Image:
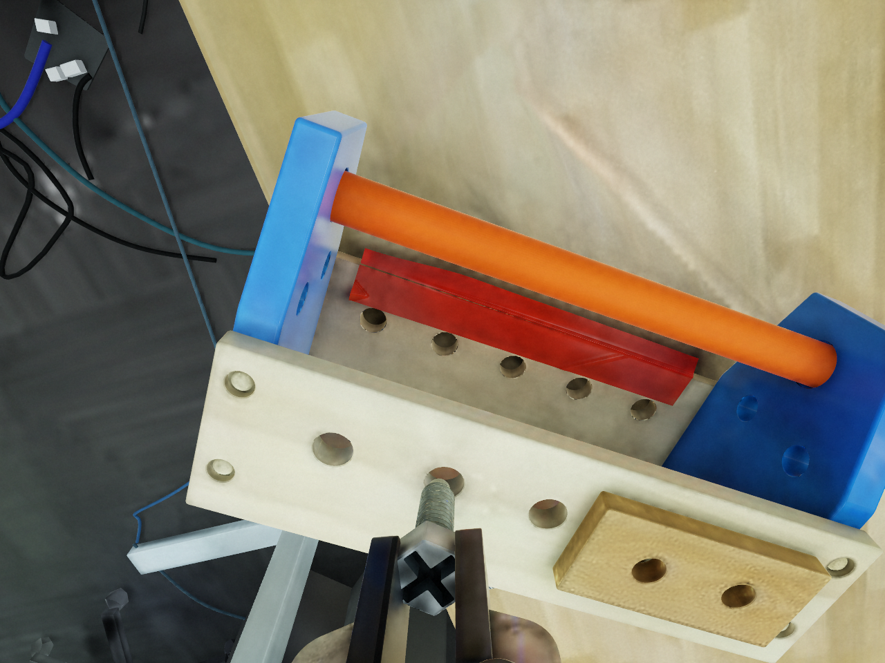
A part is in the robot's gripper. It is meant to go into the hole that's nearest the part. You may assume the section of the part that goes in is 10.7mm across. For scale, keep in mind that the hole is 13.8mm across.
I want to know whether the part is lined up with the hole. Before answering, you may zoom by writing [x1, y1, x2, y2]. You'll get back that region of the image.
[310, 410, 560, 660]
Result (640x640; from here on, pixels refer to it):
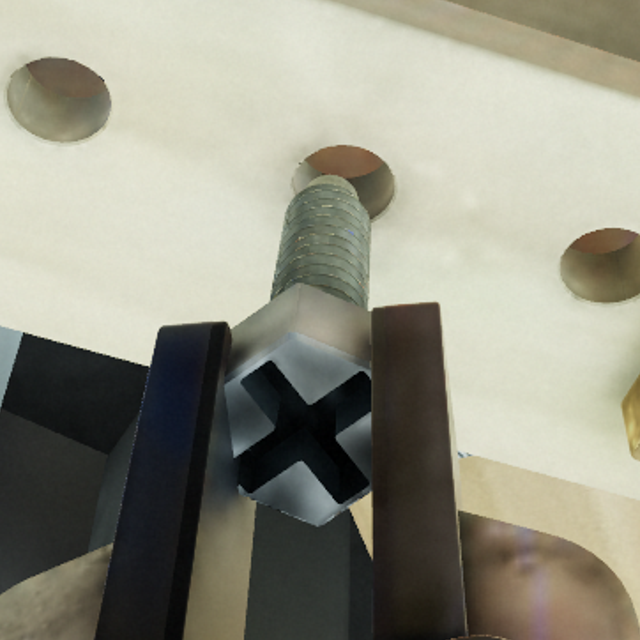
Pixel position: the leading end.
(330, 199)
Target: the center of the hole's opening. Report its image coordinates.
(343, 187)
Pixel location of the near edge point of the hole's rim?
(345, 146)
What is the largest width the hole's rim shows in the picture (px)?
102 px
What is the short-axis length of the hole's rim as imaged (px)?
80 px
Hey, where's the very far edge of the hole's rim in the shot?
(342, 227)
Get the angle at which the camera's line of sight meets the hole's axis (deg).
41 deg
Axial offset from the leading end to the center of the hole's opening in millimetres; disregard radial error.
7.6 mm
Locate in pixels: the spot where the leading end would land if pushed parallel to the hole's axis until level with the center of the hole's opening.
(331, 161)
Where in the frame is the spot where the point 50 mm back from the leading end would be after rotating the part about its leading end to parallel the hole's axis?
(316, 554)
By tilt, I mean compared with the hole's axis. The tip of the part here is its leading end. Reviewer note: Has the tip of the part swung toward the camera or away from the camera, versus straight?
The tip has swung 17° away from the camera.
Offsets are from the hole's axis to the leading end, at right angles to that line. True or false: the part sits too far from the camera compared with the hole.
False
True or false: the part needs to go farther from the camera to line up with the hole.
True
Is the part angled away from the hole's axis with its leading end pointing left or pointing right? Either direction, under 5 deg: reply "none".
none
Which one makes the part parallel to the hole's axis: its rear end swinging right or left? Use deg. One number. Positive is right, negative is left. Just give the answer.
2
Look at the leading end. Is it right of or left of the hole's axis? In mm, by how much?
Left, 1.8 mm
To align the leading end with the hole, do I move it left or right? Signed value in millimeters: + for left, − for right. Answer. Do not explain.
-1.8
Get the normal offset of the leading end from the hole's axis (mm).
4.8 mm
